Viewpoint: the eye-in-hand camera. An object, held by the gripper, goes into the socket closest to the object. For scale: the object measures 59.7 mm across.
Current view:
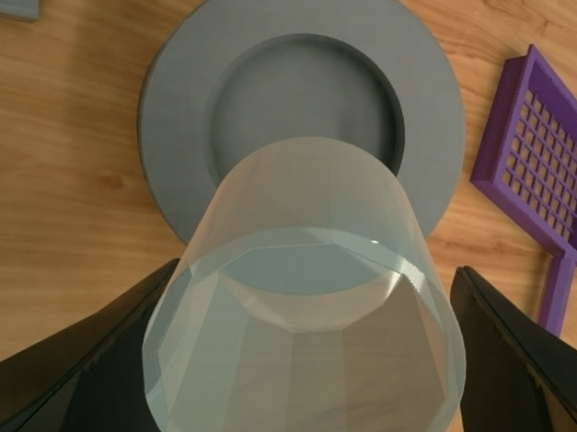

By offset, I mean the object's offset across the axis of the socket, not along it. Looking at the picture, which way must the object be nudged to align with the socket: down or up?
Up

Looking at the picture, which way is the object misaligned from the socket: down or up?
Down

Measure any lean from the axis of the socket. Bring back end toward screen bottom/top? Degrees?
Toward screen top, 11°

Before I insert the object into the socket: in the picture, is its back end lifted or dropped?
Dropped

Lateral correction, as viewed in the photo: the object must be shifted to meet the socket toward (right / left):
Left

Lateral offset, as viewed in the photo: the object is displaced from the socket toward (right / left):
Right
